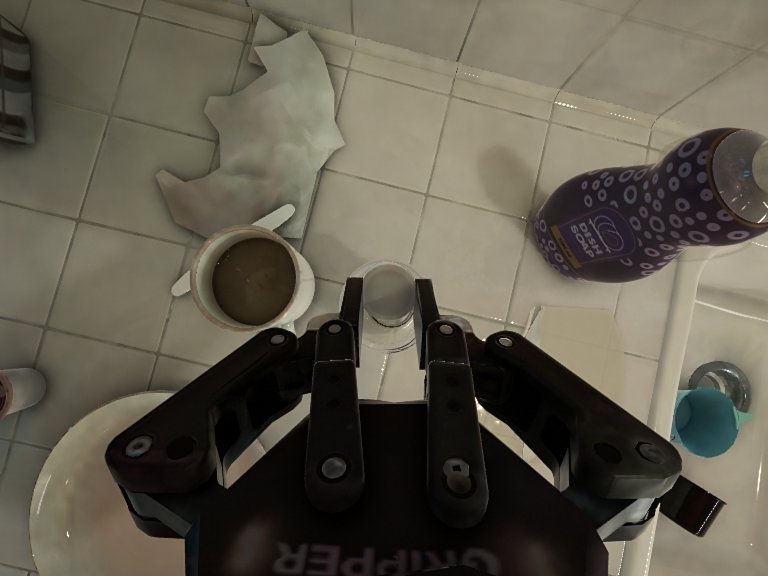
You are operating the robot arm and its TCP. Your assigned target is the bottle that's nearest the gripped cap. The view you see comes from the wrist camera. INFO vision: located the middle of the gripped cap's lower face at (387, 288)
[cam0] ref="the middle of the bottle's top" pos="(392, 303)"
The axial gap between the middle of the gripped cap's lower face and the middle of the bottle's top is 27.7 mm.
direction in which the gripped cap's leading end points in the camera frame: [-0.02, -0.15, 0.99]
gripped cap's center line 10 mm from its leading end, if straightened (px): (388, 287)
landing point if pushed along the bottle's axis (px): (384, 291)

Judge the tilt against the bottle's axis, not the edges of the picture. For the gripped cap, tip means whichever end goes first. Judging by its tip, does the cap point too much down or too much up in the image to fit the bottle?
up

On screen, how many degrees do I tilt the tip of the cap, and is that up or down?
12°, down

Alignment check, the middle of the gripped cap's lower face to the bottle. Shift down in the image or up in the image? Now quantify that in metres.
down, 0.0063 m

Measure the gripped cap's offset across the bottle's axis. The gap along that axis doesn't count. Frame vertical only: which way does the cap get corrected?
Toward the bottom

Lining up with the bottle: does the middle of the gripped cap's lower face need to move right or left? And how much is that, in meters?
right, 0.0040 m

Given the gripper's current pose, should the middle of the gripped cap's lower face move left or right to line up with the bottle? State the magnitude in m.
right, 0.0040 m
